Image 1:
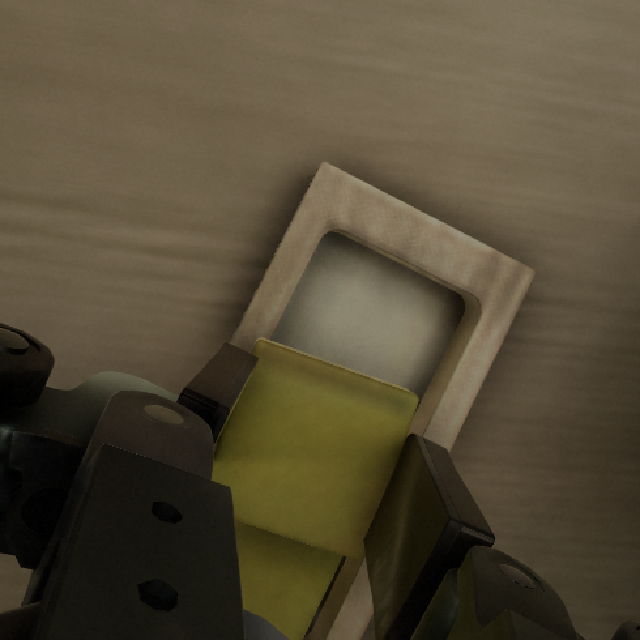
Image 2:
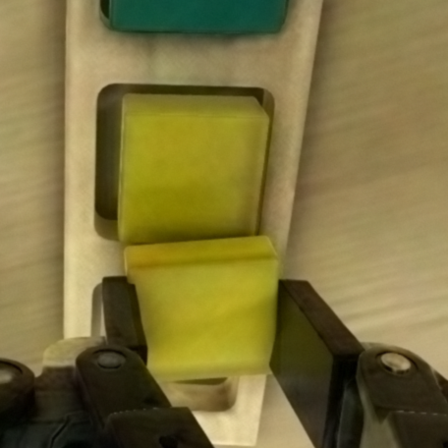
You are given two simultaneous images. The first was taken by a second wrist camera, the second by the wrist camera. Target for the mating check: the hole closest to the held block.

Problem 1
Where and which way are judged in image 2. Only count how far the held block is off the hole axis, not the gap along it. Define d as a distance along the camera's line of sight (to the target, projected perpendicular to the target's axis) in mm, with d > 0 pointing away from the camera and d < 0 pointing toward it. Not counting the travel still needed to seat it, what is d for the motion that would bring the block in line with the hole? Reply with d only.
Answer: 20.3
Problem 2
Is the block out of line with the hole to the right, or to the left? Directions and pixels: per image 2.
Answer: right
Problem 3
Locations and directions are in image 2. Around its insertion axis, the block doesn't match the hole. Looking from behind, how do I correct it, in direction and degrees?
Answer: Clockwise by 6°
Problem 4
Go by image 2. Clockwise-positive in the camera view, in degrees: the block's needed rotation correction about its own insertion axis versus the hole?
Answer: 6°
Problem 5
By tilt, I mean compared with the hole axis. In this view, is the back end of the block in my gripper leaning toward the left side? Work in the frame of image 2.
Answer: No
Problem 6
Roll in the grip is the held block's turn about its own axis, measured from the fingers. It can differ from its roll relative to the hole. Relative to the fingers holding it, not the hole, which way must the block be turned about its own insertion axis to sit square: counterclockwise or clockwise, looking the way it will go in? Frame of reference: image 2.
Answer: Clockwise
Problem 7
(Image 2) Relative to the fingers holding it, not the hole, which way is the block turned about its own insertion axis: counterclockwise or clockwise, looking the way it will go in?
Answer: Counterclockwise
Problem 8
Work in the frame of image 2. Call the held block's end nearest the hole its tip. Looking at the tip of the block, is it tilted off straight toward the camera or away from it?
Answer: Toward
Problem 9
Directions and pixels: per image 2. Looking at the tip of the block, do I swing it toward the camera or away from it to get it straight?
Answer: Away
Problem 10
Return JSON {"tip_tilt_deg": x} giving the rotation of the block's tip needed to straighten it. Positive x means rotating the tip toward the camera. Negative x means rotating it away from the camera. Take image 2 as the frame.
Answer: {"tip_tilt_deg": -4}
